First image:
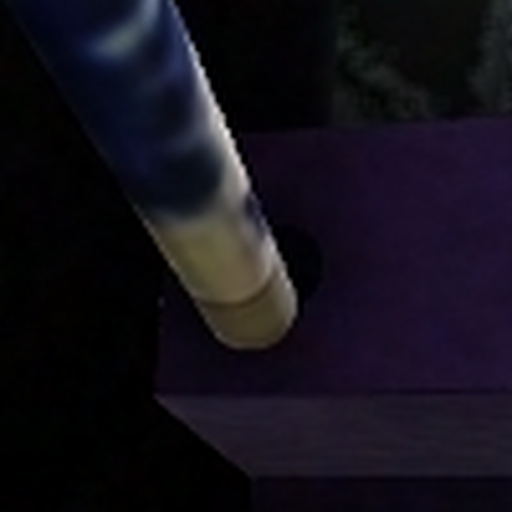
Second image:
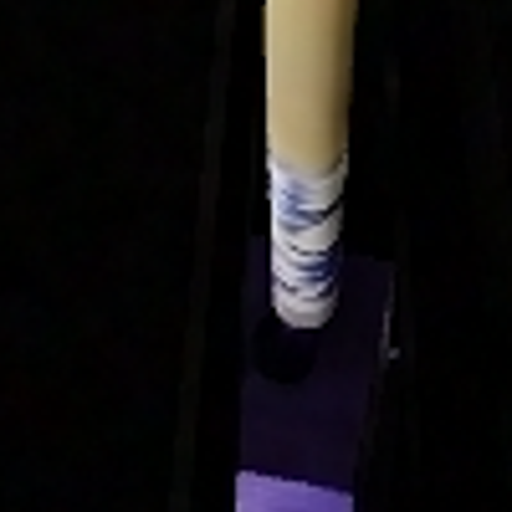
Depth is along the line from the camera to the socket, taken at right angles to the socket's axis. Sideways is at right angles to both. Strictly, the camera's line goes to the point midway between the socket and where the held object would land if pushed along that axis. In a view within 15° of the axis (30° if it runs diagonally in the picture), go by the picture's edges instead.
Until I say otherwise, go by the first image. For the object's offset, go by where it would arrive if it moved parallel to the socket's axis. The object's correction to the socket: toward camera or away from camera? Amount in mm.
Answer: Away from camera, 4.1 mm.
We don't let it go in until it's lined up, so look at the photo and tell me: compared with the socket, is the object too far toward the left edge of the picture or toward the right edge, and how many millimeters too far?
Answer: Toward the left edge, 3.6 mm
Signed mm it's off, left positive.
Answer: 3.6 mm
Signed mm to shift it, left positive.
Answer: -3.6 mm
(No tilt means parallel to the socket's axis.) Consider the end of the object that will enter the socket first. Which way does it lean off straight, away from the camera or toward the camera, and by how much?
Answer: Toward the camera, 5°
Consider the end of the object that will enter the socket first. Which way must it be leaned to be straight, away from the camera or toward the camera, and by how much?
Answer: Away from the camera, 5°
